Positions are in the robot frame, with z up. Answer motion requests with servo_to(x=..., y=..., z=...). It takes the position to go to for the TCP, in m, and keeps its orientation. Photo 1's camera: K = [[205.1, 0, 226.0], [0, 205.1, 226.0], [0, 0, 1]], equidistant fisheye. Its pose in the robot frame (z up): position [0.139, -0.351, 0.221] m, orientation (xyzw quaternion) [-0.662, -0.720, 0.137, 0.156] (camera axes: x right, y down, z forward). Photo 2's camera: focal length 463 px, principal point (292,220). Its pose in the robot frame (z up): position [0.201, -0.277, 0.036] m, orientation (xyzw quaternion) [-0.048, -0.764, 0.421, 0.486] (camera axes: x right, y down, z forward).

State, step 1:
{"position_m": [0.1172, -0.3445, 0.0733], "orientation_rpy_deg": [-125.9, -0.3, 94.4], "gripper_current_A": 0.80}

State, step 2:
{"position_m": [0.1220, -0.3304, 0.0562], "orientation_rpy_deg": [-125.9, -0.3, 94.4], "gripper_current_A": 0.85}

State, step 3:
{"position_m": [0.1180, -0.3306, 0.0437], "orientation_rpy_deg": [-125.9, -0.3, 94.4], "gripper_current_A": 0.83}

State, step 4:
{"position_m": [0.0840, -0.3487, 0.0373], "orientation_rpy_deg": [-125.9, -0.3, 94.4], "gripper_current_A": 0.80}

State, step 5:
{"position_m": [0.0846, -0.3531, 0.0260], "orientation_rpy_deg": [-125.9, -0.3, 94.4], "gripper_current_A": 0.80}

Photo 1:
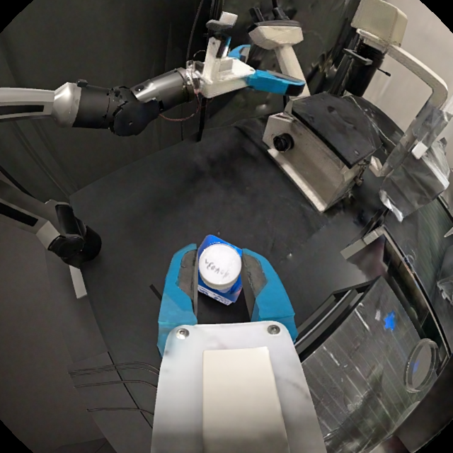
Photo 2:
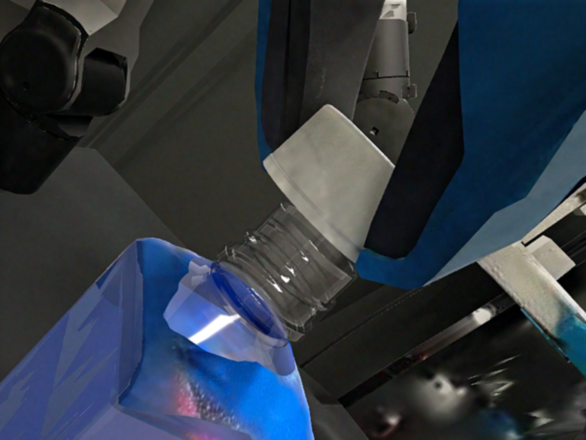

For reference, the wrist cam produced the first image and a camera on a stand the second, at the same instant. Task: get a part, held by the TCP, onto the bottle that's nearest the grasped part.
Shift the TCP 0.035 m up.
servo_to(x=0.0846, y=-0.3531, z=0.0610)
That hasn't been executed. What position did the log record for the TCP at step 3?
[0.1180, -0.3306, 0.0437]
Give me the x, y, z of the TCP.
[0.0846, -0.3531, 0.0260]
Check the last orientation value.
[-125.9, -0.3, 94.4]
